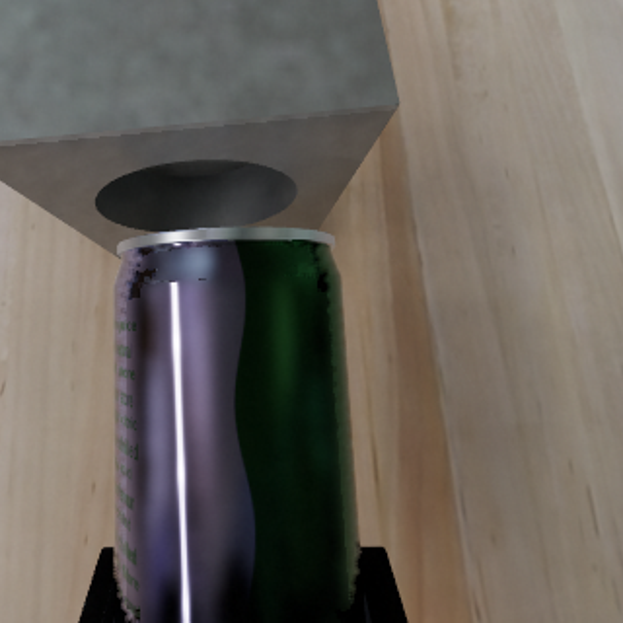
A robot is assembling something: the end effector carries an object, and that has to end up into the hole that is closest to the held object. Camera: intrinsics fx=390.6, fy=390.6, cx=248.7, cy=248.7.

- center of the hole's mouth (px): (199, 205)
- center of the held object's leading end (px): (227, 244)
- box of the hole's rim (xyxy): [95, 159, 296, 233]
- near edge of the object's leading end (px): (230, 226)
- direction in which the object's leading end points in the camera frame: [-0.04, -0.99, 0.11]
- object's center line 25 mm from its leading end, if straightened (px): (238, 350)
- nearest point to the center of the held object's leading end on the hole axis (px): (204, 260)
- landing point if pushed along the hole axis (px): (221, 181)

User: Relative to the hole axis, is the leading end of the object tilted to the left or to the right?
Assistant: right

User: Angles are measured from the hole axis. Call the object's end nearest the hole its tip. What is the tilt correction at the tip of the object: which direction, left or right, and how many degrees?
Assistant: Left, 3°

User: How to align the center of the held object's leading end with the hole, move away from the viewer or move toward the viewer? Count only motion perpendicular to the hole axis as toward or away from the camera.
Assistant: away

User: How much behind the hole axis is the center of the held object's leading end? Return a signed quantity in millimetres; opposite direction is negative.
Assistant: -16

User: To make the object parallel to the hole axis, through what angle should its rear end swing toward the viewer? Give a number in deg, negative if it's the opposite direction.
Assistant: 7

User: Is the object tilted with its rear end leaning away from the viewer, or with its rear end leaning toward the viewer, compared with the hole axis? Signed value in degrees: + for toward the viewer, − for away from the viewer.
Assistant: -7
